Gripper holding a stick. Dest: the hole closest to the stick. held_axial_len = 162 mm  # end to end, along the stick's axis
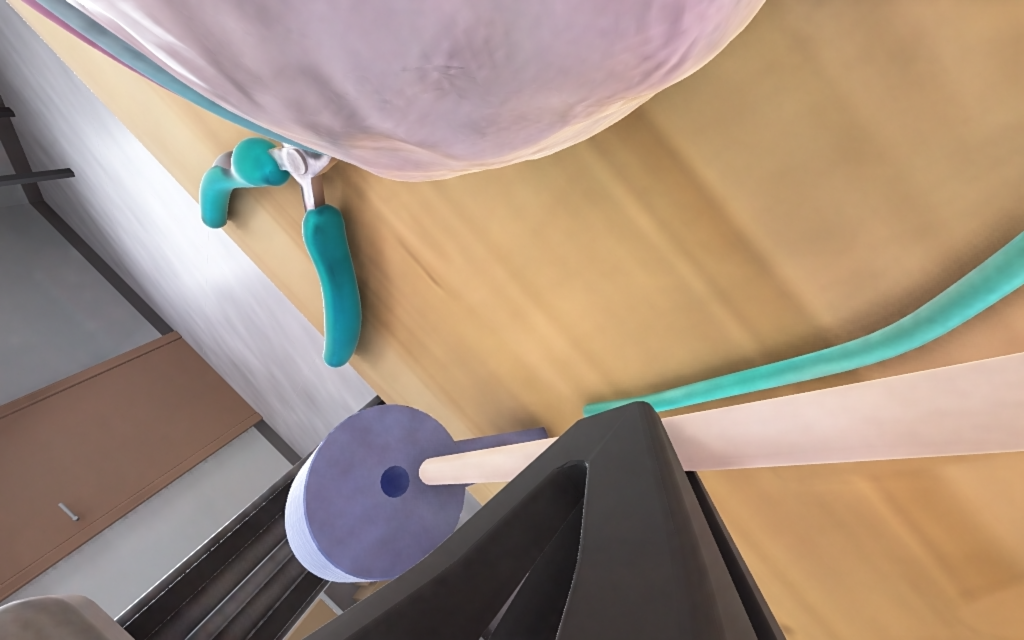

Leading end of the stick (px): (426, 471)
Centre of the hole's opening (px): (395, 481)
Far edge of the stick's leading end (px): (434, 467)
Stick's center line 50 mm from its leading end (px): (524, 459)
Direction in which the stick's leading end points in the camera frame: [-0.60, 0.36, 0.71]
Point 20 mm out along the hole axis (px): (419, 467)
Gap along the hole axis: 0.98 cm
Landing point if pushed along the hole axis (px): (414, 478)
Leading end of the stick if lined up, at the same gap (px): (406, 475)

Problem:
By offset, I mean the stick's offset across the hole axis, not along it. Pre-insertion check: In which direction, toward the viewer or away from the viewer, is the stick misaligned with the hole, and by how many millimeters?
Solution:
Away from the viewer, 6.3 mm

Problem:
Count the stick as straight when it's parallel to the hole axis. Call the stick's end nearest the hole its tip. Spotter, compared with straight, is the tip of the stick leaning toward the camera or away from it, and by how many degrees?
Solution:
Away from the camera, 2°

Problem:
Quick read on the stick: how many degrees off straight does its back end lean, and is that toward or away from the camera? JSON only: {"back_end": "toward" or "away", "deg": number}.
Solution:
{"back_end": "toward", "deg": 2}

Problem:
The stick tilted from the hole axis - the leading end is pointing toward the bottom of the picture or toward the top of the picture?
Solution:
Up

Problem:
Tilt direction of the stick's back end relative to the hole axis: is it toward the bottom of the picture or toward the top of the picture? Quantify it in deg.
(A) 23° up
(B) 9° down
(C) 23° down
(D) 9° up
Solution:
B
